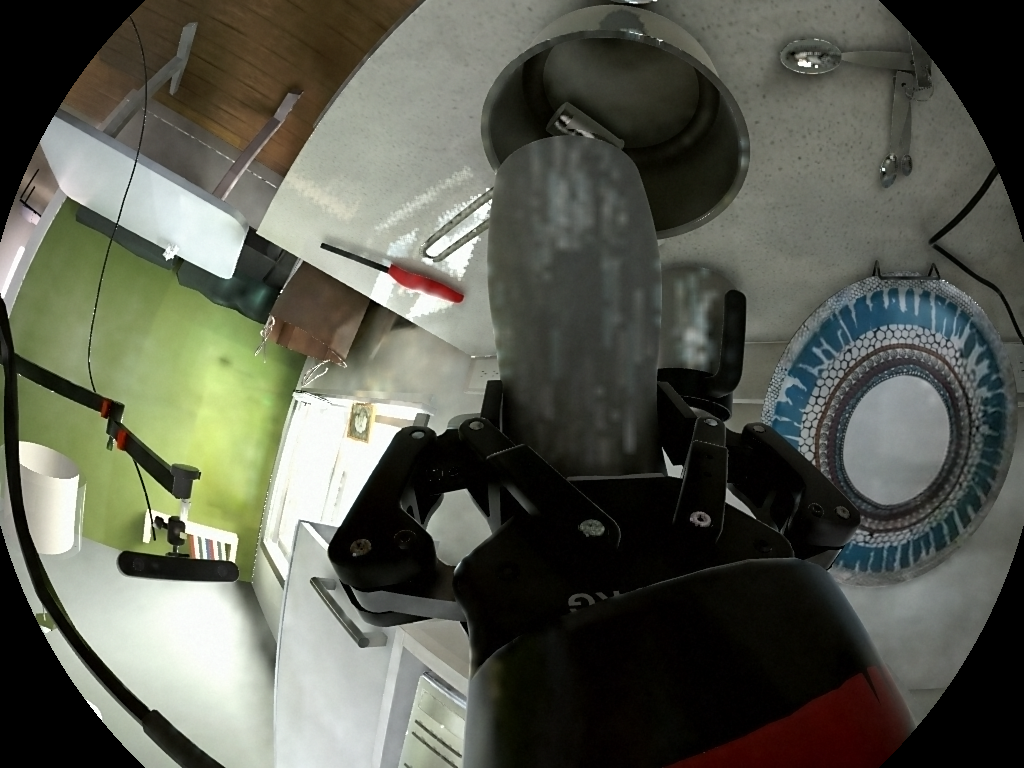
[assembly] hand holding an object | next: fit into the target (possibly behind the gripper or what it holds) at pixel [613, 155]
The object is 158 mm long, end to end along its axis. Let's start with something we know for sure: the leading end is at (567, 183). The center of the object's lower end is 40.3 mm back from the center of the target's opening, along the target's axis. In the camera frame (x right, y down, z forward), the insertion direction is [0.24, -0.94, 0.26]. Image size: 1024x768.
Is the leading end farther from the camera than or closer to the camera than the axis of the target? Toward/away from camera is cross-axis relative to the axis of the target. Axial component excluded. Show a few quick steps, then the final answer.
Leading end at (567, 183), target at (613, 155)
Gap along the axis ≈ 40.3 mm
Pushed straight in, it lands at (577, 143)
Its miss has a component of 4.6 px closer to the camera
Scale that way ≈ 1.21 px/mm
Offset = 4.6 / 1.21 = 3.8 mm
Answer: Closer
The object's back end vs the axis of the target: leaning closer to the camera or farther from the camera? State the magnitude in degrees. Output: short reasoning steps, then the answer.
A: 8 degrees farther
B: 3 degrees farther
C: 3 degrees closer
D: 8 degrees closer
If it were straight, the object would be seen about 42° from end-on
It's seen about 50° from end-on
Its back end leans 50 - 42 = 8° farther from the camera, so its leading end points closer to the camera
Answer: A
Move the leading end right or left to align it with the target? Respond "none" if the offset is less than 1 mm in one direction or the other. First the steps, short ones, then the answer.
Leading end at (567, 183), target at (613, 155)
Gap along the axis ≈ 40.3 mm
Pushed straight in, it lands at (577, 143)
Its miss has a component of 38.0 px left
Scale that way ≈ 1.62 px/mm
Offset = 38.0 / 1.62 = 23.5 mm
Answer: Right
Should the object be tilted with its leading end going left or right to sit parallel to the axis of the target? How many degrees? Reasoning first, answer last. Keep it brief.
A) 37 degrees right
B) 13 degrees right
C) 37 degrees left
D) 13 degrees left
Leading end at (567, 183)
50 mm back along its center line: (573, 260)
If it were straight, that would be at (550, 250)
The difference has a component of 23.6 px right
At about 2.06 px/mm, that's 23.6 / 2.06 = 11.5 mm
Its back end leans asin(11.5 / 50) = 13° that way, so its leading end points left
Answer: B
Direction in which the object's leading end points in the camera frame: [0.00, -0.99, 0.15]
